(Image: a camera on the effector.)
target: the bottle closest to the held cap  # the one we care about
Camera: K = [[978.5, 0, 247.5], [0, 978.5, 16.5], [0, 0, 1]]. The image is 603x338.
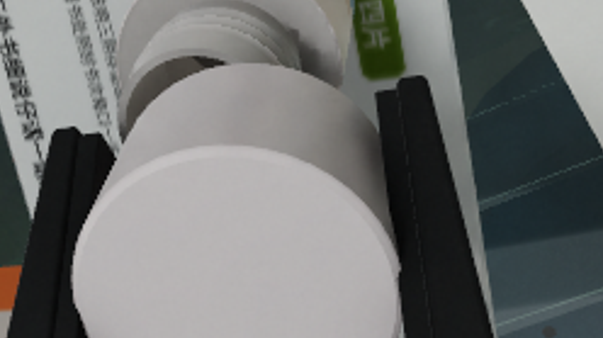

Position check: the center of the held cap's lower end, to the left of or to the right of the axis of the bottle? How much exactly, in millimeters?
Right, 11.1 mm

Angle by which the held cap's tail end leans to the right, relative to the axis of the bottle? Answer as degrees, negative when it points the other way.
3

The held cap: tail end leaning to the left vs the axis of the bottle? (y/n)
No

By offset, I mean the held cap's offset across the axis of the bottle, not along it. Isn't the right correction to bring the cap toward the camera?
Yes

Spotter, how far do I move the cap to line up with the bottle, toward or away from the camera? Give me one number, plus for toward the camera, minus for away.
+2.2 mm

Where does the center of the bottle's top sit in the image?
(199, 127)

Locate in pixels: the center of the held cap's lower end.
(256, 191)

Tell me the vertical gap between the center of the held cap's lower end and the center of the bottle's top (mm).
8.0 mm

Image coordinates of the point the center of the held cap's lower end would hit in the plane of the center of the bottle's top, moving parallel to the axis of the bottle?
(263, 165)

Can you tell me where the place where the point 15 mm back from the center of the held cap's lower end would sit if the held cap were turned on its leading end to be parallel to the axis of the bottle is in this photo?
(239, 248)
